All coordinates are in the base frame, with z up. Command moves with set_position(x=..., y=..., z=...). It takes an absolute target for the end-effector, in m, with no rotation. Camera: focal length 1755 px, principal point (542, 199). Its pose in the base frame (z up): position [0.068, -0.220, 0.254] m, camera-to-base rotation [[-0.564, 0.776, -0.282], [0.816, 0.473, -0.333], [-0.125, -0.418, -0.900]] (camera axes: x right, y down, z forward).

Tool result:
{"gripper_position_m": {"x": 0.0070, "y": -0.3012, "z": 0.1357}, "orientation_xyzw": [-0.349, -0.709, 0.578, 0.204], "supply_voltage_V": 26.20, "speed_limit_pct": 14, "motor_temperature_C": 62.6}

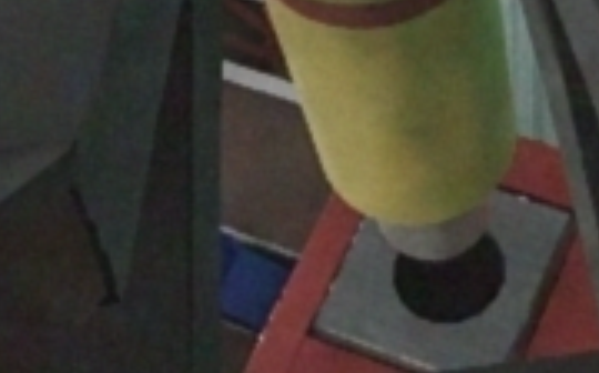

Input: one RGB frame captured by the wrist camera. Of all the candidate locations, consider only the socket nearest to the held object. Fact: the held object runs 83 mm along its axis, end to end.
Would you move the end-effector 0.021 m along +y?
set_position(x=0.0070, y=-0.2802, z=0.1357)
